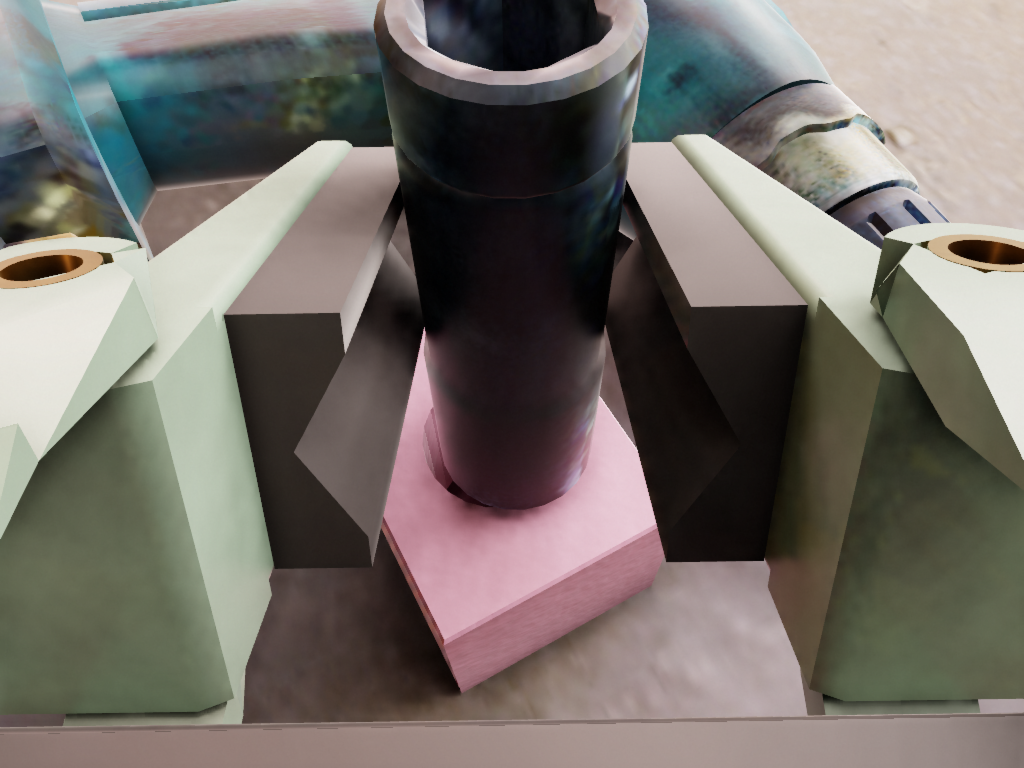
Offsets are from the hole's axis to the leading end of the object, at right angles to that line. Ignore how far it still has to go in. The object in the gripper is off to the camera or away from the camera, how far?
To the camera, 2.3 mm.

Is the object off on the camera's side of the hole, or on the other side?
the camera's side

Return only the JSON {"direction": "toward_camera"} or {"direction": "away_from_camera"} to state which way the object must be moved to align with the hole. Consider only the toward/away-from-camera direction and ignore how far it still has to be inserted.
{"direction": "away_from_camera"}

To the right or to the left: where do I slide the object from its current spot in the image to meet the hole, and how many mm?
To the left, 2.7 mm

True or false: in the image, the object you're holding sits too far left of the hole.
False

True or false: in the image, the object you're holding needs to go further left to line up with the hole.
True
